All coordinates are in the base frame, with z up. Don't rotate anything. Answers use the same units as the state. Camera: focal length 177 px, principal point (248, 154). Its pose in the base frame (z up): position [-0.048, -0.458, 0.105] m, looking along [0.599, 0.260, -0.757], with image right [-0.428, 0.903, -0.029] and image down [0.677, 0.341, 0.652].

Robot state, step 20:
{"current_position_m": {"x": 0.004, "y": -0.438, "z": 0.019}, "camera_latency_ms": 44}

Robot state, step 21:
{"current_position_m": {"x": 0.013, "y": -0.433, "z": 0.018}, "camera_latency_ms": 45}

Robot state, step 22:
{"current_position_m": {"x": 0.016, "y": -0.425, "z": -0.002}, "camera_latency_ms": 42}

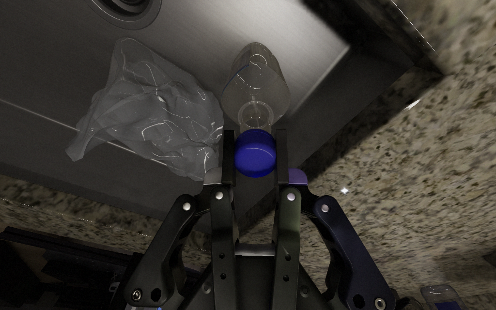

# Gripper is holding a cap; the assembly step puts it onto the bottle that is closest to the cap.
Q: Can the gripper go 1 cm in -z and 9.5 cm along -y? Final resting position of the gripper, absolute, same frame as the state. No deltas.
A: {"x": 0.016, "y": -0.520, "z": -0.012}
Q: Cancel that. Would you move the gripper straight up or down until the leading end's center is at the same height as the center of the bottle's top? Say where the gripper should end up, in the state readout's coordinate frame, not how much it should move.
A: {"x": 0.016, "y": -0.425, "z": -0.020}
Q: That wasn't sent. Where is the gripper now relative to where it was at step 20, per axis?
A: {"x": 0.012, "y": 0.013, "z": -0.021}
